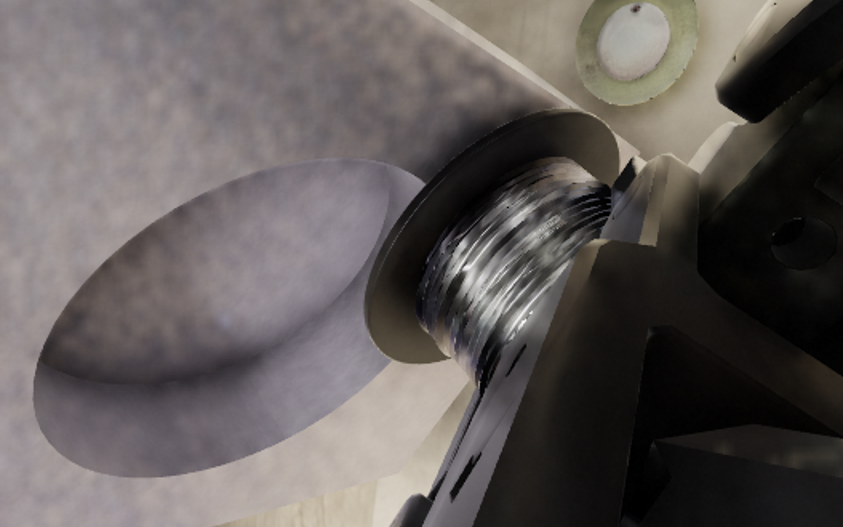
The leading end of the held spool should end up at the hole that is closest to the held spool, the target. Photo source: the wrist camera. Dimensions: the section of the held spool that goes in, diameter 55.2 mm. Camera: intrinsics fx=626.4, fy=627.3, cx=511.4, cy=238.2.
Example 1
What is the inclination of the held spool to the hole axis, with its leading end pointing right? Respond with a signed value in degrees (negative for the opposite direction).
0
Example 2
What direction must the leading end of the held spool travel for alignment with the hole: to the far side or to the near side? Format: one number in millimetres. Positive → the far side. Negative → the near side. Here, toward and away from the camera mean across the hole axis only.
-19.0
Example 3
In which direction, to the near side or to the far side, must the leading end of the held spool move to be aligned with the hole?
Near side
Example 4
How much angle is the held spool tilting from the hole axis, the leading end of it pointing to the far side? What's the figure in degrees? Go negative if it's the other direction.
0
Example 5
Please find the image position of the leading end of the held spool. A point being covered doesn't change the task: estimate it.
(500, 244)
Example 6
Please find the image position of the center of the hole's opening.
(283, 331)
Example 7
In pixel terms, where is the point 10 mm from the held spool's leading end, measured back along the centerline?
(536, 280)
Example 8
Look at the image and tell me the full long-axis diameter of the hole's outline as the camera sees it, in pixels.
458 px
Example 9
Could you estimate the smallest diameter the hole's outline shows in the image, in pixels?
254 px
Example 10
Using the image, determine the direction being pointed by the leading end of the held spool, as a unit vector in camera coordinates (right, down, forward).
[-0.62, -0.61, 0.48]
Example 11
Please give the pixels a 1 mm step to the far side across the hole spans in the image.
4.3
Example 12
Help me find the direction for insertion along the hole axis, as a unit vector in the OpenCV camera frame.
[-0.63, -0.61, 0.48]
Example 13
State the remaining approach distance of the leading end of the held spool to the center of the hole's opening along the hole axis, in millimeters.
1.3 mm
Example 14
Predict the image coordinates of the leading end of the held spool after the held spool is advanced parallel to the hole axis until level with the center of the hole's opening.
(495, 239)
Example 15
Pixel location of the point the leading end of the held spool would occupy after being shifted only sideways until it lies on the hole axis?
(287, 337)
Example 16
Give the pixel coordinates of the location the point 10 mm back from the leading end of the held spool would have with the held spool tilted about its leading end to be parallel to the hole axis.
(536, 280)
